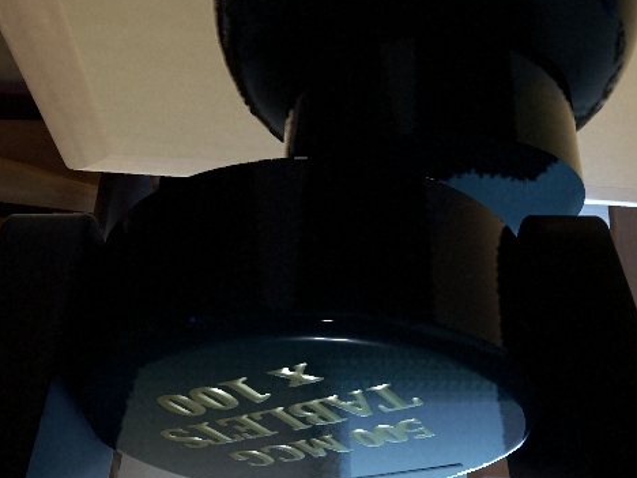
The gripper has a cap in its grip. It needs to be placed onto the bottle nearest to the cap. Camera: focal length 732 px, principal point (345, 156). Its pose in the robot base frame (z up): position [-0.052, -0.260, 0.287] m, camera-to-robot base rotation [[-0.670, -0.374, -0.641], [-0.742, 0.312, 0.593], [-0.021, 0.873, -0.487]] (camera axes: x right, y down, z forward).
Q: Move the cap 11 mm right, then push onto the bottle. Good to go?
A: Not yet. Tilt the cap's tail end 10 degrees away from the camera, pivoting on its leading end. Then make that move, and slide it straight on.
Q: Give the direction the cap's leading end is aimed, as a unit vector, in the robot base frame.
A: [-0.12, 0.13, -0.98]
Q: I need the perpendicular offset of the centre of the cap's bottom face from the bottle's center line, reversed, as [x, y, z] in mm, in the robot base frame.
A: [-7.4, -8.5, 0.0]
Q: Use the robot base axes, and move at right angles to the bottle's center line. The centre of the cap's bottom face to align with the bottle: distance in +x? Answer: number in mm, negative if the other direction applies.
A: -7
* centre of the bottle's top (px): (429, 209)
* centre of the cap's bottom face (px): (315, 284)
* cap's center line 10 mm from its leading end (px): (312, 384)
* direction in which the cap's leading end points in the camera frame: [0.01, -0.77, 0.64]
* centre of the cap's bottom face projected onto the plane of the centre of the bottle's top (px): (319, 208)
